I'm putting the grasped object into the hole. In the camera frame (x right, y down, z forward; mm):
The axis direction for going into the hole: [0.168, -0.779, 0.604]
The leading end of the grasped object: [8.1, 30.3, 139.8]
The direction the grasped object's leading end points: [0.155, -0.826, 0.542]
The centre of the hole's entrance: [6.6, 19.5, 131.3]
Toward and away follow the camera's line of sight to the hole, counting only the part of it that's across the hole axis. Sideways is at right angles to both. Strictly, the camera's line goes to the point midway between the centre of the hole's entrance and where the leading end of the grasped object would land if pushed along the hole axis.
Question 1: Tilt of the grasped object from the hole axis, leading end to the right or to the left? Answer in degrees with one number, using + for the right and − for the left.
-0.8

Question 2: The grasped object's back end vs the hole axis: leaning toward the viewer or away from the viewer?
Away

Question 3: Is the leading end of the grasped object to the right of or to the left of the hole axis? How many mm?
Right, 2.4 mm

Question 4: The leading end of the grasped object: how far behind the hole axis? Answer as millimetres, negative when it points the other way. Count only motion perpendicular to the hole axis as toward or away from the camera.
13.3
